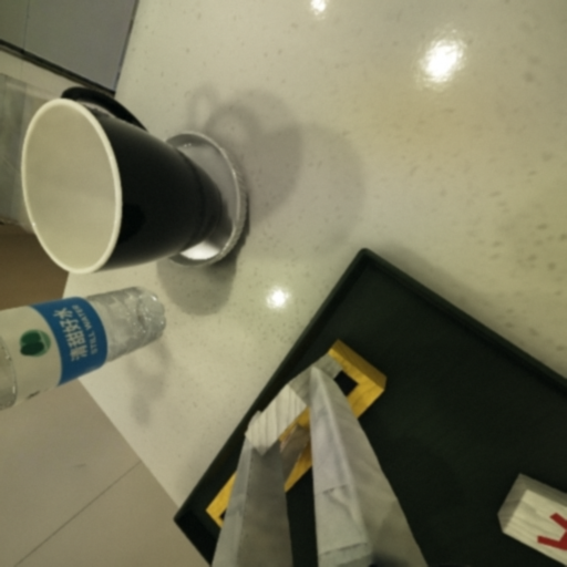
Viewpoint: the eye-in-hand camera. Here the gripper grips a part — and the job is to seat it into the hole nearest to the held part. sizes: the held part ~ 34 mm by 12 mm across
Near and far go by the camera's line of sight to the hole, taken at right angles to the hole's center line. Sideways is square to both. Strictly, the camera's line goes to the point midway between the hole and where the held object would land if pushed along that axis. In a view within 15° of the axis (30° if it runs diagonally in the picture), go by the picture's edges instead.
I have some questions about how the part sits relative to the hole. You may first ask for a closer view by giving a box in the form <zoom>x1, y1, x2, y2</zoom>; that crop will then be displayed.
<zoom>220, 270, 440, 490</zoom>
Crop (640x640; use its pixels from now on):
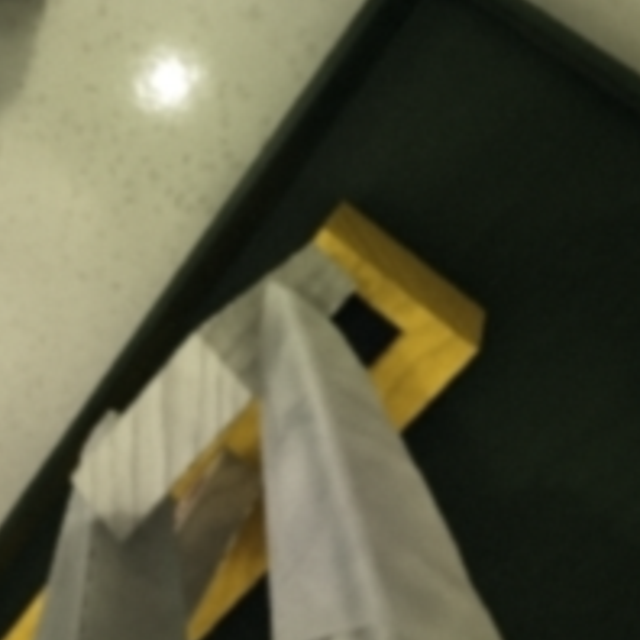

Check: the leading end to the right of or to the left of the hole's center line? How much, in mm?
left, 13 mm

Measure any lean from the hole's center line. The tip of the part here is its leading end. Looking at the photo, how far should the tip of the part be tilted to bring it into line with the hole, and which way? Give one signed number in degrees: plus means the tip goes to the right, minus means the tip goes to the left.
-5°

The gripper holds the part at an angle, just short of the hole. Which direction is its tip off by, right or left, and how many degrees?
Right, 5 degrees

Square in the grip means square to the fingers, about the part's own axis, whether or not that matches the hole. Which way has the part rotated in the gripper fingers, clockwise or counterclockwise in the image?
Counterclockwise

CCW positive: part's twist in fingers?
+12°

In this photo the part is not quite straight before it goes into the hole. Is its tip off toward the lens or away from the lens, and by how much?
Away from the lens, 8°

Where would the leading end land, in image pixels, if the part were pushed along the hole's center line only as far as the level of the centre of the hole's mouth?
(312,278)

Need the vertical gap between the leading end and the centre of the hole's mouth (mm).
19 mm

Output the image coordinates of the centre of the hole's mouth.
(333,363)

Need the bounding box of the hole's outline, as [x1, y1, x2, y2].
[267, 289, 405, 433]

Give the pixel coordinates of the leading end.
(285,318)

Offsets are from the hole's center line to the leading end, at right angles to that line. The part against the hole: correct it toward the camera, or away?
away

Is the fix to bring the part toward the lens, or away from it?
Away from the lens, 16 mm.

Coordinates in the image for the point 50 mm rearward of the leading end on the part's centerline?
(174,423)

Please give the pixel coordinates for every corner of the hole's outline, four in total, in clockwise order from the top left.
(351,289), (405,333), (315,433), (267,390)

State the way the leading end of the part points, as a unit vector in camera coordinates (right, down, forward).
[0.45, 0.00, 0.89]

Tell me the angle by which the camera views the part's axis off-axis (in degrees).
27°
